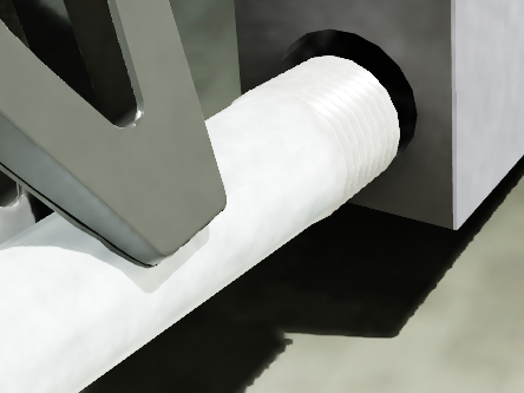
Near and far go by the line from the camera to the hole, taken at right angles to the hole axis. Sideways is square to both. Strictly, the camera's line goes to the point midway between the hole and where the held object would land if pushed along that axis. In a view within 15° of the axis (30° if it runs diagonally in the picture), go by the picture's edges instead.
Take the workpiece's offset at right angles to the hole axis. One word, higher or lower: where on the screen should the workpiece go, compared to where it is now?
higher
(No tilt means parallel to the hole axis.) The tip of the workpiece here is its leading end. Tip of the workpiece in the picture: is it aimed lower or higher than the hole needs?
lower
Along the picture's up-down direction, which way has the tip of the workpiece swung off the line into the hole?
Downward
